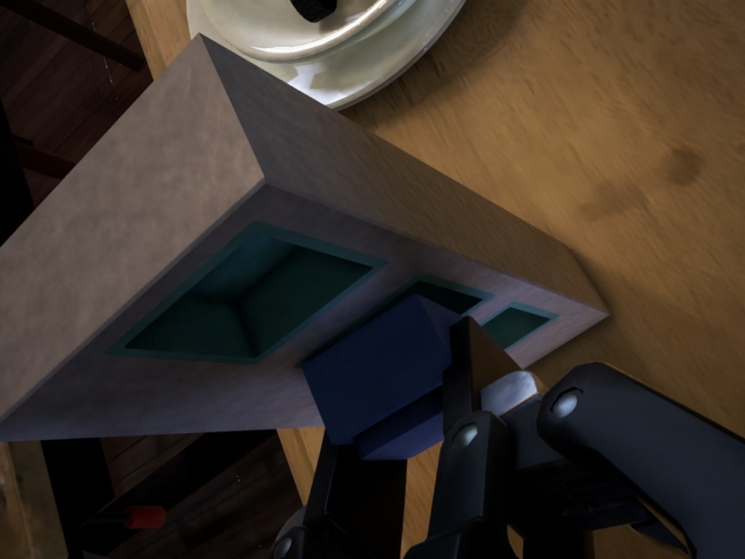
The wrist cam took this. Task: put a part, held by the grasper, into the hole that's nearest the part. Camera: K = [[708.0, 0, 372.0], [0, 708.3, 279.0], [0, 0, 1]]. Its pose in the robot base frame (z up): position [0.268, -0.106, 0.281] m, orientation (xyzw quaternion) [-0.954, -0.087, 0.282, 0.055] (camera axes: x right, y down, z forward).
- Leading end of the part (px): (387, 340)
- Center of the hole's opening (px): (399, 329)
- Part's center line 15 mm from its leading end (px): (414, 397)
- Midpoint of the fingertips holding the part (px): (425, 391)
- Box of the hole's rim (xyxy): [306, 280, 483, 367]
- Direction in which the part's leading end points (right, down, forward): [-0.39, -0.82, 0.41]
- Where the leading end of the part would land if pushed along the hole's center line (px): (385, 335)
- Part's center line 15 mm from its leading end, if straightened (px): (415, 397)
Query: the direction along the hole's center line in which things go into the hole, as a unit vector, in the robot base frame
[-0.67, 0.74, 0.00]
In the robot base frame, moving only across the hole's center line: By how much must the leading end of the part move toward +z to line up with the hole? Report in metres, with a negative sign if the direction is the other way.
-0.002
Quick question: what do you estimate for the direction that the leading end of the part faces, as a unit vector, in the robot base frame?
[-0.66, 0.75, -0.01]
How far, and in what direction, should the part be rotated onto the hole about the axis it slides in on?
6.7 degrees counterclockwise
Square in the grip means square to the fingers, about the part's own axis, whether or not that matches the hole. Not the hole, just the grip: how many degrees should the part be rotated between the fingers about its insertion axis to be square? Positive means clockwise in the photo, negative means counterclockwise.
-6.1°
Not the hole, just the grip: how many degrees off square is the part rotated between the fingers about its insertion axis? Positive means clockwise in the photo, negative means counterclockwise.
6.1°
